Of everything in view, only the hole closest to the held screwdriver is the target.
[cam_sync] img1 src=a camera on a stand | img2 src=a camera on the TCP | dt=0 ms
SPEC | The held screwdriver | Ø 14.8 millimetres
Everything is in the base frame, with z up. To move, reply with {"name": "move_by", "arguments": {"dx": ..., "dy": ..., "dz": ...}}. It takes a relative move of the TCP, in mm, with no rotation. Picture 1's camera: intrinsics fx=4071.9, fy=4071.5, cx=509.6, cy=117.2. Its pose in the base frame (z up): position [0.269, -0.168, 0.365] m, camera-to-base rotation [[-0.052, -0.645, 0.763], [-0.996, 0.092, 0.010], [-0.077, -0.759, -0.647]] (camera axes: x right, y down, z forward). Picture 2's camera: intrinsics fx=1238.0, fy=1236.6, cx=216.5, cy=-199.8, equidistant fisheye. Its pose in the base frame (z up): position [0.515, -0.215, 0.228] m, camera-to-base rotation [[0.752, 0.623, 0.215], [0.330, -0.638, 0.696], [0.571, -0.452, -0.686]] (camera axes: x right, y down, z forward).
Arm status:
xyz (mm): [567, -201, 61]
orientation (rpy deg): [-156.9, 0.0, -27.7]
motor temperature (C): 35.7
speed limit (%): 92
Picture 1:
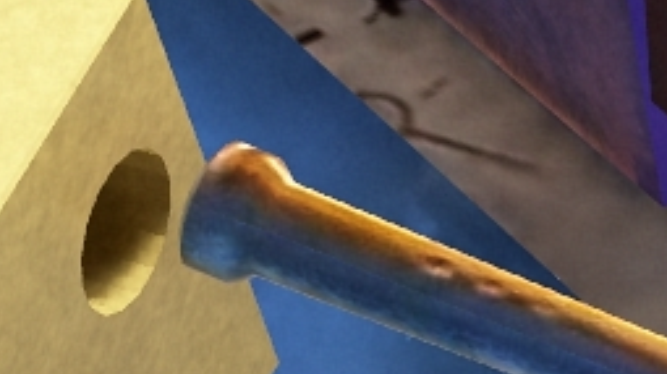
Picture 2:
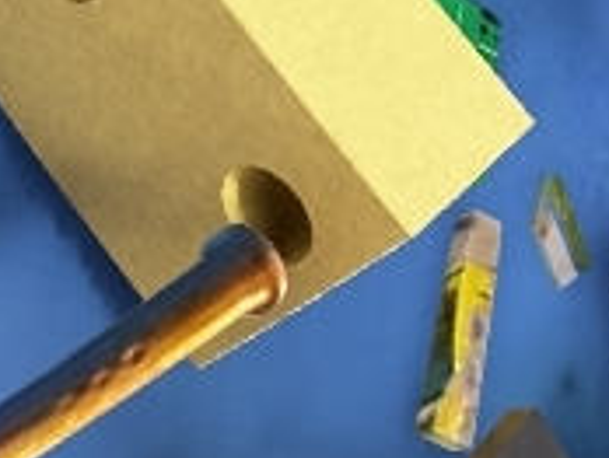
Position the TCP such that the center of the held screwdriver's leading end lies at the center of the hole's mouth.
{"name": "move_by", "arguments": {"dx": 0, "dy": 9, "dz": -4}}
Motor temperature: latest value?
35.7 C
